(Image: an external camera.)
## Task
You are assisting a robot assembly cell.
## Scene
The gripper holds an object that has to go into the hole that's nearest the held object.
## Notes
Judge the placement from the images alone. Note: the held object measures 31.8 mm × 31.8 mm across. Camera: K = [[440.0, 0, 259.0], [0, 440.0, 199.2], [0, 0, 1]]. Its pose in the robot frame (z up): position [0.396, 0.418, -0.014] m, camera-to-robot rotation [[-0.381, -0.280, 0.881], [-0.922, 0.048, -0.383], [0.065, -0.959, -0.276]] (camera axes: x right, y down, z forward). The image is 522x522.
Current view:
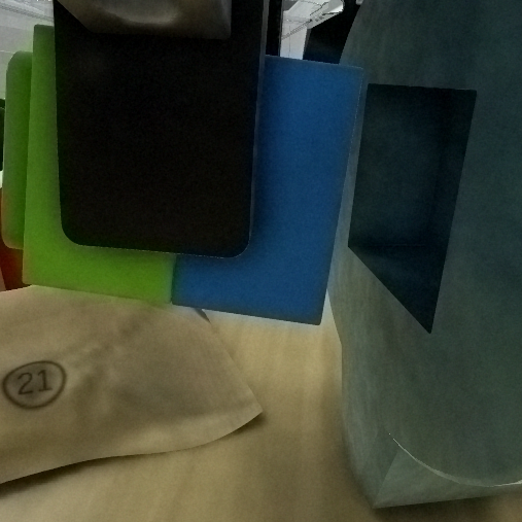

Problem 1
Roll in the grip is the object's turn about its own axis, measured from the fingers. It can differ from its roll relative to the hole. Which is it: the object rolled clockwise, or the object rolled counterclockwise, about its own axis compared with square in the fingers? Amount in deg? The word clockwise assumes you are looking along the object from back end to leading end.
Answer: counterclockwise, 7°

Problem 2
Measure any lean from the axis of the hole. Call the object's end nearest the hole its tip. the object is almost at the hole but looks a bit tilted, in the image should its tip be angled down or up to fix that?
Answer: its tip should be angled up.

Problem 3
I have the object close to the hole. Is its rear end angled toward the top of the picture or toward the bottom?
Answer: Top

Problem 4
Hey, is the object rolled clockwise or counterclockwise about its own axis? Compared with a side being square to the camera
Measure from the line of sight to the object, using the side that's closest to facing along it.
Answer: clockwise

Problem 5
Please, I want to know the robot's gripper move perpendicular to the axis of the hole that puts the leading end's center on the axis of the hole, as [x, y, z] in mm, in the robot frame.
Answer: [0.5, -0.1, -0.4]

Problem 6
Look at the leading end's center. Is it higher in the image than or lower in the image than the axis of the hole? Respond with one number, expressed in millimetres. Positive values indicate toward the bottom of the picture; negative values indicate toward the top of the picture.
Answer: 0

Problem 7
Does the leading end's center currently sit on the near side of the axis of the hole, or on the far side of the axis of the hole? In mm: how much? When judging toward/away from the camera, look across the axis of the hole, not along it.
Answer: near side, 1 mm

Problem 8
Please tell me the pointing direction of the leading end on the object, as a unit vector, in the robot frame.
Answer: [-0.43, -0.90, -0.06]

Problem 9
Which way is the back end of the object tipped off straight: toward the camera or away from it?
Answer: The back end is tipped away from the camera.

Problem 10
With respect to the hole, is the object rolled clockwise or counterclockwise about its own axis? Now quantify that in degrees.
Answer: counterclockwise, 6°
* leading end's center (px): (326, 186)
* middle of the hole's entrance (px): (394, 189)
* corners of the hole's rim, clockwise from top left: (367, 83), (477, 89), (430, 335), (347, 246)
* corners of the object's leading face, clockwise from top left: (330, 90), (364, 67), (320, 327), (304, 254)
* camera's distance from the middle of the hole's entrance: 7.4 cm
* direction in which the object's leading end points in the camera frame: [0.99, 0.14, -0.01]

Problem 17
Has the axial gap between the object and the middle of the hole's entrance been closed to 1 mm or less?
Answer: no
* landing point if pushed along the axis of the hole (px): (396, 187)
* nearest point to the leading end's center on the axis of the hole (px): (325, 188)
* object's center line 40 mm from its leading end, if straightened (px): (51, 179)
